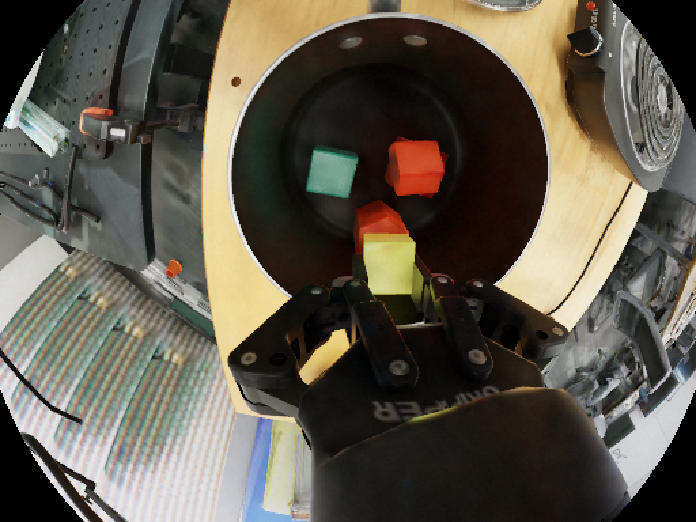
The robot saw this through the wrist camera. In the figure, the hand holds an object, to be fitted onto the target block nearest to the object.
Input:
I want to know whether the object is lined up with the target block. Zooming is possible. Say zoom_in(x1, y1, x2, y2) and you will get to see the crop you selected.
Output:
zoom_in(320, 190, 460, 330)
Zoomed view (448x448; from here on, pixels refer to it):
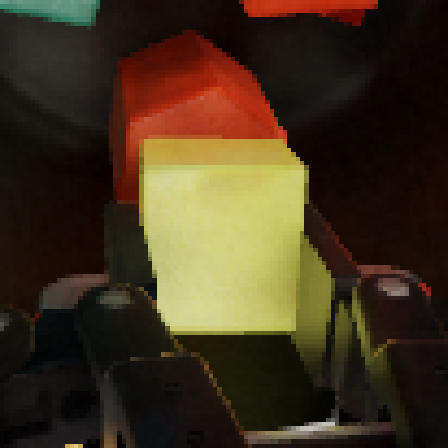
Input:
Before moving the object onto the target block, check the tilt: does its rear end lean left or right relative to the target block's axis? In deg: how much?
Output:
0°
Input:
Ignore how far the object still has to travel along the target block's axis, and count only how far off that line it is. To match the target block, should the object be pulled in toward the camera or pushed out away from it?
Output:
Pulled in
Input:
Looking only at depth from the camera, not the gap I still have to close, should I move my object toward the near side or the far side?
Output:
Toward the near side.
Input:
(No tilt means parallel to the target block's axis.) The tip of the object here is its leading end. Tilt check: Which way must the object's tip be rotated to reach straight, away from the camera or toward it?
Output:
The tip must be rotated 16° toward the camera.
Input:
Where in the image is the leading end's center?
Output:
[210, 211]
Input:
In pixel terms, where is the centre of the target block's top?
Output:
[201, 171]
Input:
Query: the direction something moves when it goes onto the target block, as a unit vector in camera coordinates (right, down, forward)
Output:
[-0.03, -0.53, 0.85]
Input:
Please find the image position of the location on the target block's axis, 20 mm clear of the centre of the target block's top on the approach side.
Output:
[215, 217]
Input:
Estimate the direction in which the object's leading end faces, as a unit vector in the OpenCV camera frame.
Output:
[0.06, -0.29, 0.96]
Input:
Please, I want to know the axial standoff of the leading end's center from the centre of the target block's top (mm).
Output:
13.1 mm
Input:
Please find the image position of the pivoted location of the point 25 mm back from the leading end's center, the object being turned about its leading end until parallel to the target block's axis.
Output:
[230, 279]
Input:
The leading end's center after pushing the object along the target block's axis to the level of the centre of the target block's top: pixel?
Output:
[202, 182]
